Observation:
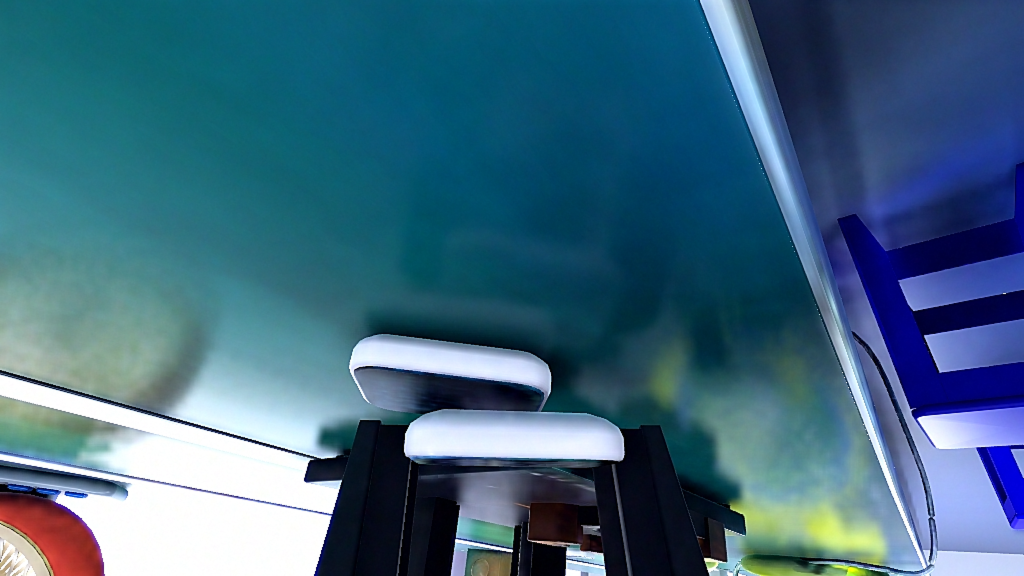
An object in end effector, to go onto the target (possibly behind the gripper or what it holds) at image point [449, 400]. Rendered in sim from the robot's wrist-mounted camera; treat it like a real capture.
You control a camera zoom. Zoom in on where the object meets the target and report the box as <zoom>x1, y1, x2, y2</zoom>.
<zoom>290, 56, 810, 576</zoom>
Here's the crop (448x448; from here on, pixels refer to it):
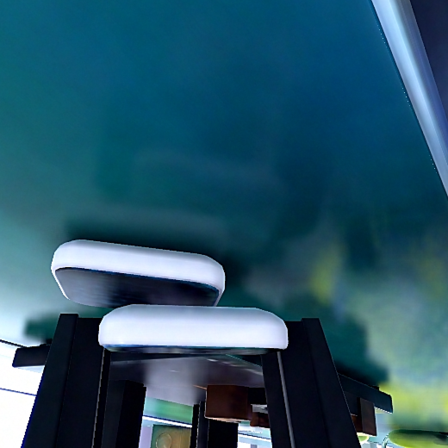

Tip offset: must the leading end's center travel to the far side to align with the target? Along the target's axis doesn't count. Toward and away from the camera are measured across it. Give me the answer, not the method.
yes

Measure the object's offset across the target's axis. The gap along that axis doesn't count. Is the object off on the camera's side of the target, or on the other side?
the camera's side

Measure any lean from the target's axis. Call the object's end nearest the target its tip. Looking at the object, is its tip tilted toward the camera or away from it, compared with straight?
toward

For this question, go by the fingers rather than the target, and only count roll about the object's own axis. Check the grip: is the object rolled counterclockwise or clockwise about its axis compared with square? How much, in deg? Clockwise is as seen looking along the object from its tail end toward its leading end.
2 deg clockwise

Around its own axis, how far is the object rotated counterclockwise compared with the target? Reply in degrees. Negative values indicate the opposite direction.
-1

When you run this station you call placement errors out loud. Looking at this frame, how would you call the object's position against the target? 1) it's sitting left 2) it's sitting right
2

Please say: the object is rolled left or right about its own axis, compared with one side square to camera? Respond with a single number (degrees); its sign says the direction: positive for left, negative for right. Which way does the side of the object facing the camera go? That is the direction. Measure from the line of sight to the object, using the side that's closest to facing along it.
-6

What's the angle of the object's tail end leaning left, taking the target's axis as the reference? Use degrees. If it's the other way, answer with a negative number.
-5

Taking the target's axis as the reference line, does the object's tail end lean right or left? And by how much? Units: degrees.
5 deg right
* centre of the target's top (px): (137, 296)
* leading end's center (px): (190, 311)
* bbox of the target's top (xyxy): [51, 267, 222, 318]
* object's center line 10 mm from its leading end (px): (190, 348)
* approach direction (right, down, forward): [0.10, -0.87, 0.49]
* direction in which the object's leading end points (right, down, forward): [0.02, -0.93, 0.36]
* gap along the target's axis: 4 mm
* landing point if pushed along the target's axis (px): (192, 297)
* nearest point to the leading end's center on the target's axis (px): (135, 309)
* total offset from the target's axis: 16 mm
